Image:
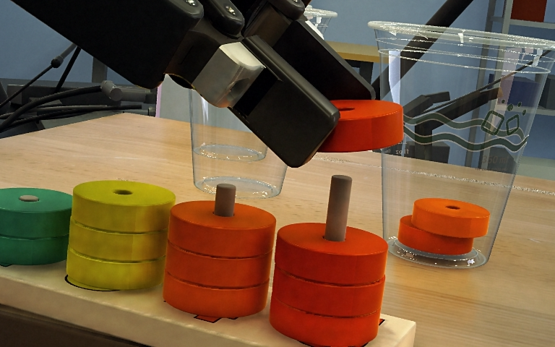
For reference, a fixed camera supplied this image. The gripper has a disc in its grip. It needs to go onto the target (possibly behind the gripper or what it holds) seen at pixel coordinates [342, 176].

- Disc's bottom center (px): (344, 140)
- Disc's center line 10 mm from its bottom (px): (343, 109)
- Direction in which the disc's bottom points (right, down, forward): [0.05, 0.97, 0.23]
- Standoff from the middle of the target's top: 13.0 mm
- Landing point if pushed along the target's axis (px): (339, 181)
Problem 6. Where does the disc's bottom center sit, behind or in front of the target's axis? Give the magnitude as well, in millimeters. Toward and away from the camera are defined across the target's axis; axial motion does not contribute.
In front, 7.8 mm
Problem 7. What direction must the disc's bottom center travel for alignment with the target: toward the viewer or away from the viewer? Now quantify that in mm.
Away, 7.8 mm
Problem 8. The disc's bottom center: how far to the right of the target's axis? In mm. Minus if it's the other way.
-0.7
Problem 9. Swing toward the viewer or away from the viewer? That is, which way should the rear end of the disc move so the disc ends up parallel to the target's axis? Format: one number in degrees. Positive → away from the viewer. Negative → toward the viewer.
2
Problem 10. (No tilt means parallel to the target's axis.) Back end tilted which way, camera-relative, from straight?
Toward the camera.
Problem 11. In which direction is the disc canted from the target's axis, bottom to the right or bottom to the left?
Right
